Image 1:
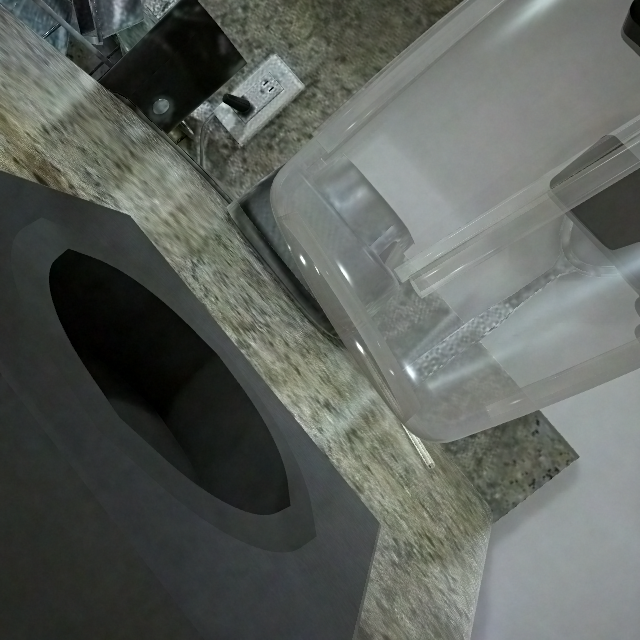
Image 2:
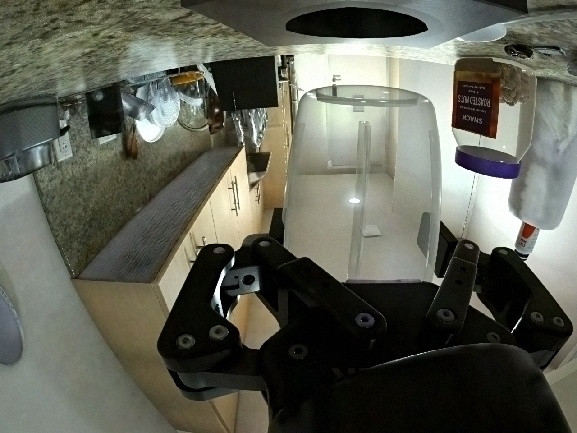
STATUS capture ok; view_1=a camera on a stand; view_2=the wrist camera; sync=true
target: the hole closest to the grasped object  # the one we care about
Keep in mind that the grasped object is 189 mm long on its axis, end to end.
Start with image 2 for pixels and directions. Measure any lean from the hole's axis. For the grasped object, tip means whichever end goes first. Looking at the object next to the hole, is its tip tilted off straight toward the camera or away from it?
Its tip is tilted off away from the camera.
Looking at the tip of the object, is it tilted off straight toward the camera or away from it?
Away
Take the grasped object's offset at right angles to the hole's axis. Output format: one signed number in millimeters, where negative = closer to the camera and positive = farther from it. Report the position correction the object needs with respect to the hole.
13.7
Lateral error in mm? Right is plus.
4.7 mm
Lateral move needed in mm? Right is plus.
-4.7 mm
